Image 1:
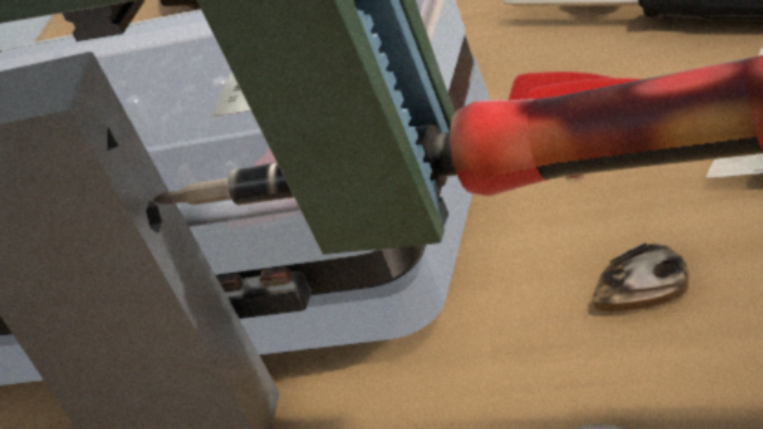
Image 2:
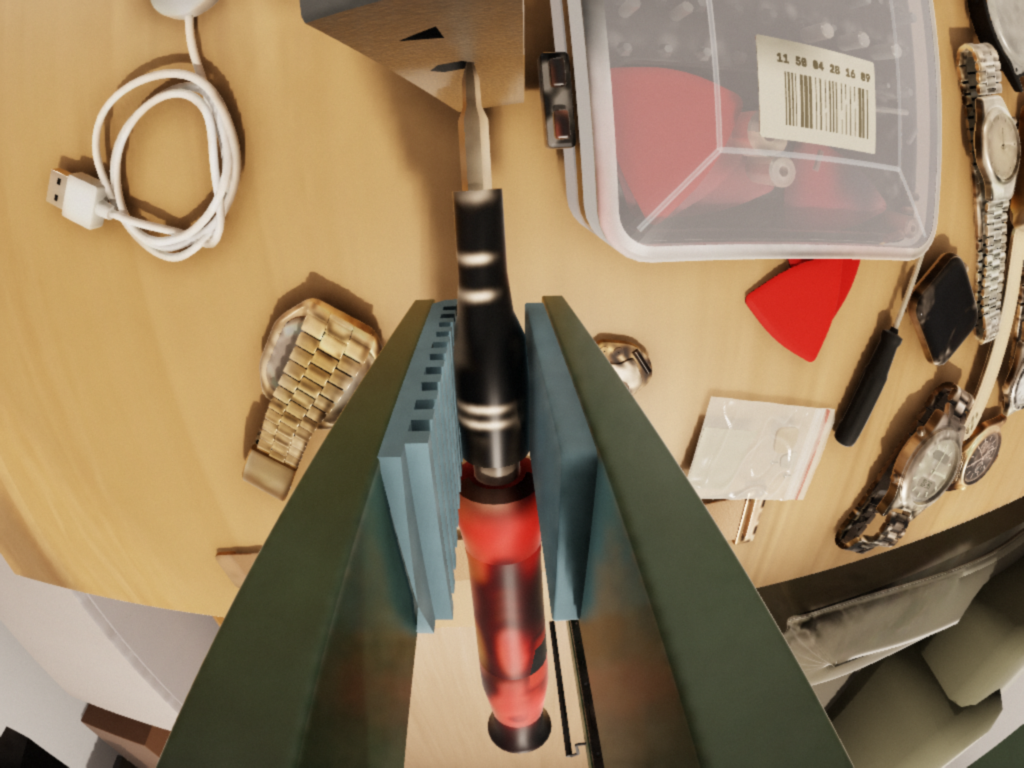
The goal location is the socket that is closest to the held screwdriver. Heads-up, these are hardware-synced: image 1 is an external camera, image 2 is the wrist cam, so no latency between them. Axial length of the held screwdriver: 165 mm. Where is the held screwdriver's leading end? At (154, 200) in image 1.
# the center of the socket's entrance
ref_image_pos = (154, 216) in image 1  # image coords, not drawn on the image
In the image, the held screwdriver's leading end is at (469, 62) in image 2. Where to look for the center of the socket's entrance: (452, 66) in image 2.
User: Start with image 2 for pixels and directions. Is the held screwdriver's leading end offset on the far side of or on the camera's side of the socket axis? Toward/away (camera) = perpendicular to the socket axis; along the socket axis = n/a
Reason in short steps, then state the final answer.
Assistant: Image 2: leading end at (469, 62), socket at (452, 66)
Image 1: leading end at (154, 200), socket at (154, 216)
Let g be the gap along the axis, d the offset away from image 2's camera, and s the offset to the right in image 2
s ≈ 2.4 mm
In image 2 it looks -0.2 mm out along the axis: 0.98 g + 0.2 d = -0.2
In image 1 it looks -3.2 mm across the axis (down is positive): 0.84 d - 0.54 s = -3.2
Solving: g = 0.3 mm, d = -2.3 mm
Answer: Camera's side
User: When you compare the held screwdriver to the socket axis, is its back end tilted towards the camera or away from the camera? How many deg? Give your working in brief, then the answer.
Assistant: If it were straight, the held screwdriver would be seen about 78° from end-on
It's seen about 77° from end-on
Its back end leans 78 - 77 = 1° towards the camera, so its leading end points away from the camera
Answer: Towards, 1 degree
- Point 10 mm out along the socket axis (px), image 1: (200, 208)
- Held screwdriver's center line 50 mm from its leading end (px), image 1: (386, 163)
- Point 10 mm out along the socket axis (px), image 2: (462, 132)
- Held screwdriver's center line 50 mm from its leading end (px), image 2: (491, 394)
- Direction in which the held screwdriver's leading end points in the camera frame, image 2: [-0.05, -0.91, -0.42]
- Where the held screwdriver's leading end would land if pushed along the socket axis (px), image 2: (469, 61)
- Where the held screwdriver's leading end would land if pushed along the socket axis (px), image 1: (152, 200)
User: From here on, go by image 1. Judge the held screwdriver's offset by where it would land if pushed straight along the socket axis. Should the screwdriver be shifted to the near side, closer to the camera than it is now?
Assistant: Yes
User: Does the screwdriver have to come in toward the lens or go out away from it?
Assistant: in
